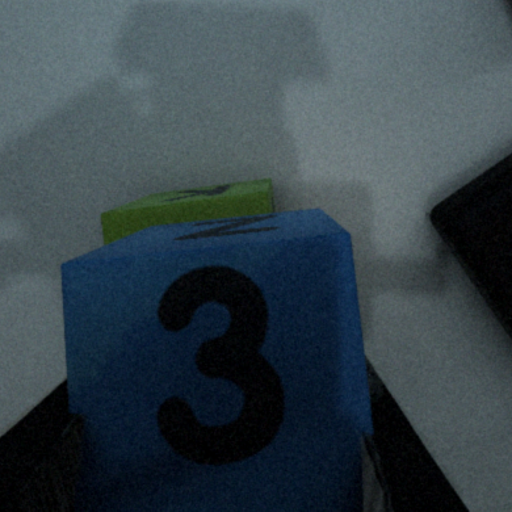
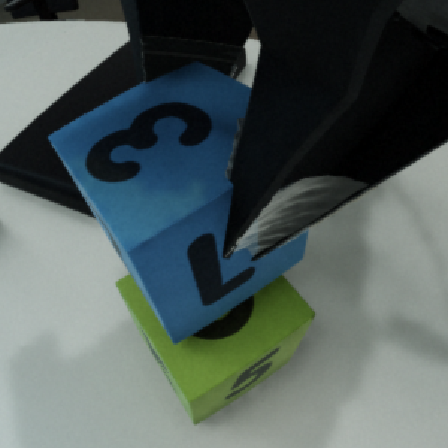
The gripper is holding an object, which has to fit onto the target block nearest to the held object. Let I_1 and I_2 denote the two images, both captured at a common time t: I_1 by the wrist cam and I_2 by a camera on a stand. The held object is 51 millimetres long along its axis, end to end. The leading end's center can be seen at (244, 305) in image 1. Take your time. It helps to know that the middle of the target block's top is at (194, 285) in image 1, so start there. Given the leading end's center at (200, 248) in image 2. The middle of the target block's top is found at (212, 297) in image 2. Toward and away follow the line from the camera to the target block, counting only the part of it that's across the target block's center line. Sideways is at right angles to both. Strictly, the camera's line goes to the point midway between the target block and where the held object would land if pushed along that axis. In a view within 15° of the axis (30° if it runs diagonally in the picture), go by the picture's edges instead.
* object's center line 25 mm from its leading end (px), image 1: (235, 340)
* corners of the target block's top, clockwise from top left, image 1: (98, 212), (268, 190), (290, 357), (119, 380)
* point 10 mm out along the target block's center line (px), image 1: (186, 297)
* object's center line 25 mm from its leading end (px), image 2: (189, 198)
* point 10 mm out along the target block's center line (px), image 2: (212, 281)
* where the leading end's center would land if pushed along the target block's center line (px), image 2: (201, 258)
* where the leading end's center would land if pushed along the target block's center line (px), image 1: (245, 297)

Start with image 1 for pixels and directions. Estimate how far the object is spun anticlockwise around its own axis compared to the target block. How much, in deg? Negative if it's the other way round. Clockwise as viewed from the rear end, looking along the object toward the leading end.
-2

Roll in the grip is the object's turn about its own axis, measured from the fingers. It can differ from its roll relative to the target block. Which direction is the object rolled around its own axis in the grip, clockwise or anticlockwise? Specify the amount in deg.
9° anticlockwise

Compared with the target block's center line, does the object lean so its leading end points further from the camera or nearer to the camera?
further

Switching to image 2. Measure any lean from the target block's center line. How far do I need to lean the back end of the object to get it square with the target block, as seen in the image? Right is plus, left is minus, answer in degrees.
4°

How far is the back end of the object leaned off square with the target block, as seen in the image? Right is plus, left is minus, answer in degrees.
-4°

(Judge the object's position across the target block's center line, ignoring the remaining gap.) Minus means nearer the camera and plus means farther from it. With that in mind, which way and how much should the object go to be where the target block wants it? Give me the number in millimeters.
-15.5 mm

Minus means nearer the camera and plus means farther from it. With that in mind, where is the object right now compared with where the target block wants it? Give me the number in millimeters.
+15.5 mm
